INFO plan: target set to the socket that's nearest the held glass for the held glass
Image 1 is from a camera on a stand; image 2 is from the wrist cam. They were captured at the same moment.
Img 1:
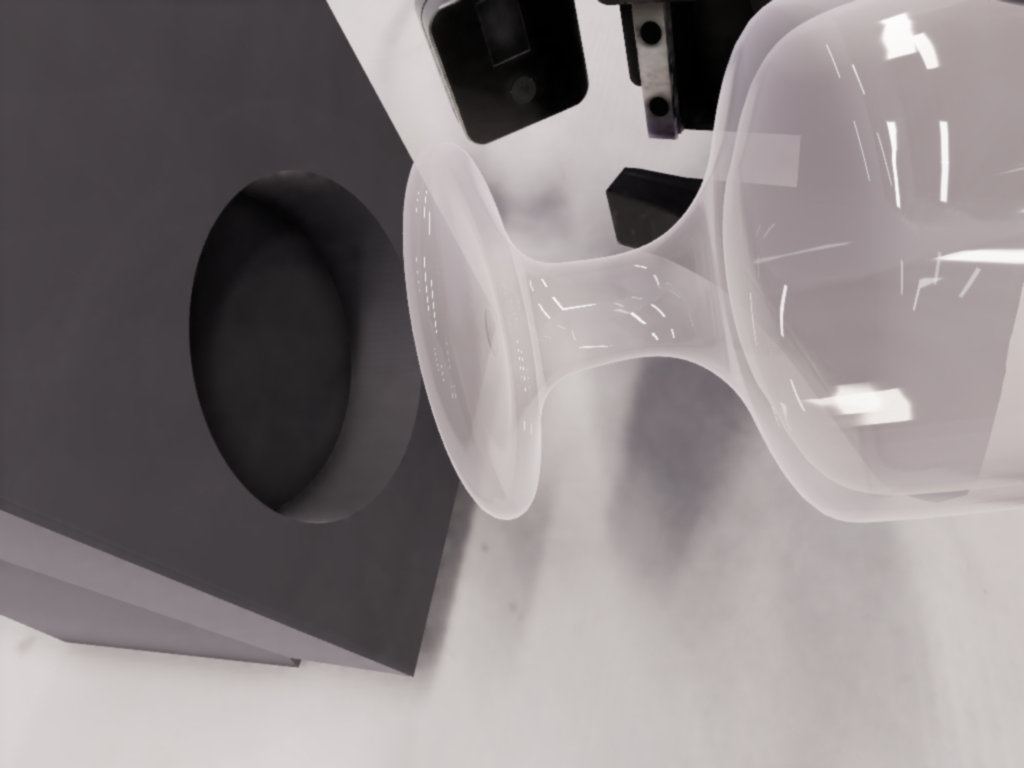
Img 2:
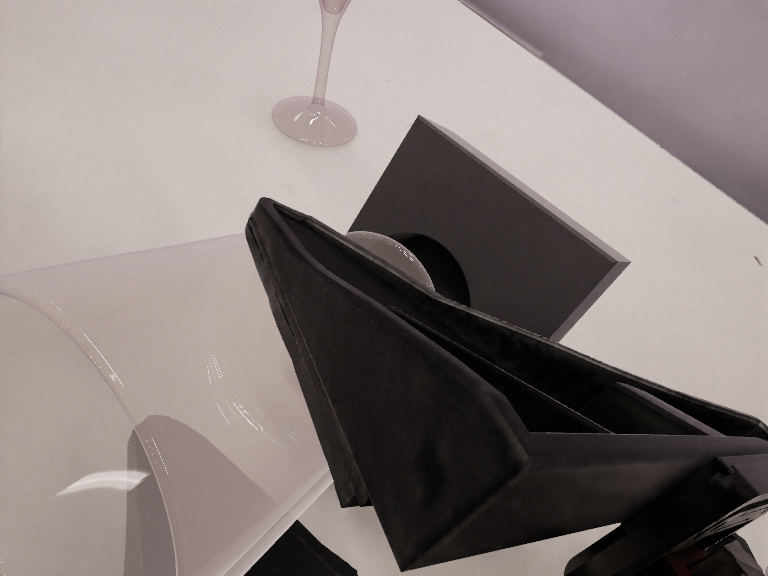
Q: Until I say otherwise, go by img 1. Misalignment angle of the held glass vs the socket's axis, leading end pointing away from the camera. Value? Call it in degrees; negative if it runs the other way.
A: -10

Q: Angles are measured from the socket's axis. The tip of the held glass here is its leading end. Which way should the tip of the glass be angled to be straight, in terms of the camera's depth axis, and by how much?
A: Away from the camera, 10°

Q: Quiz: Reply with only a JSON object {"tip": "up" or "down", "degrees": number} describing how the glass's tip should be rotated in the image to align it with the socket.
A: {"tip": "up", "degrees": 6}
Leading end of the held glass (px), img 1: (472, 335)
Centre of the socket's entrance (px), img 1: (335, 348)
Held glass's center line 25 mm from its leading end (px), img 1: (636, 304)
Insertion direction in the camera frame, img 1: [-0.93, 0.04, 0.37]
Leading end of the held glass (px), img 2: (368, 307)
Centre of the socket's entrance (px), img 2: (404, 303)
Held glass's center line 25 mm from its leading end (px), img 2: (331, 327)
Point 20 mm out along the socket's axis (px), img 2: (376, 306)
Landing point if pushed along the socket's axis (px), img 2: (405, 302)
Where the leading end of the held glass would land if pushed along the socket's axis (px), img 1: (334, 346)
